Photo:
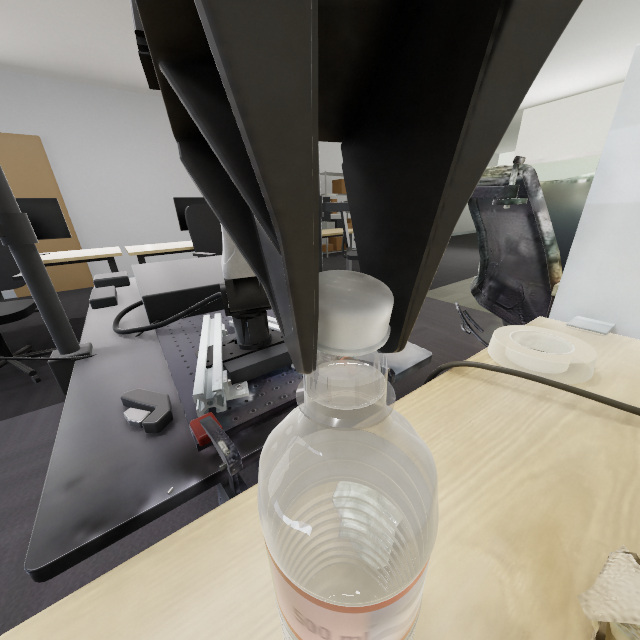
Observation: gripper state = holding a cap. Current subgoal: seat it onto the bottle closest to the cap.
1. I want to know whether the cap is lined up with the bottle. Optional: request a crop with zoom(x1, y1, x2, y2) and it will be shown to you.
zoom(240, 240, 420, 420)
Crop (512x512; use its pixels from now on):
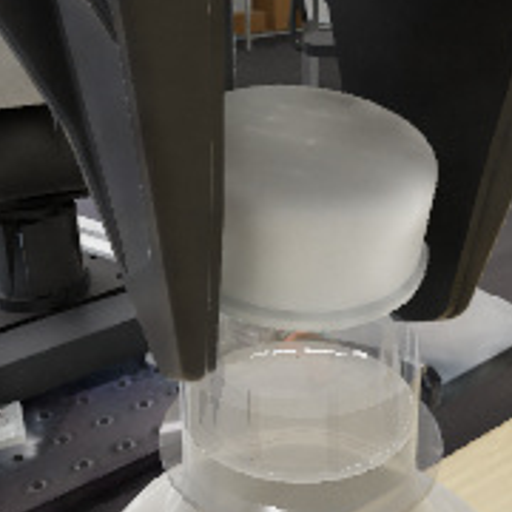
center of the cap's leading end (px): (289, 239)
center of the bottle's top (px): (298, 340)
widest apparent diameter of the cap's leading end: 272 px
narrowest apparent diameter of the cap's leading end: 160 px
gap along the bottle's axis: 8.9 mm
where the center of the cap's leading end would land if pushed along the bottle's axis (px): (290, 312)

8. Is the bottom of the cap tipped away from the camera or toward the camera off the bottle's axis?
away

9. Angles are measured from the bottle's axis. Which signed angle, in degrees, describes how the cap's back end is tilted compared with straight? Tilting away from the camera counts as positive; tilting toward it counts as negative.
-13°

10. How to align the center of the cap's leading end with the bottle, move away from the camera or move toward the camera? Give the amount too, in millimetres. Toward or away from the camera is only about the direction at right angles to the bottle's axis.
toward, 6.0 mm

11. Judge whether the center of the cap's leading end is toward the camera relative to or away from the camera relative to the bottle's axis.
away

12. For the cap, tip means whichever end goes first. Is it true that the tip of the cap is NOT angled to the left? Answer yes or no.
no

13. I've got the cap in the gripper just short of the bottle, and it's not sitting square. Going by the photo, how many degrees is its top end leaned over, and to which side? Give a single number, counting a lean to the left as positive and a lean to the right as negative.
-6°
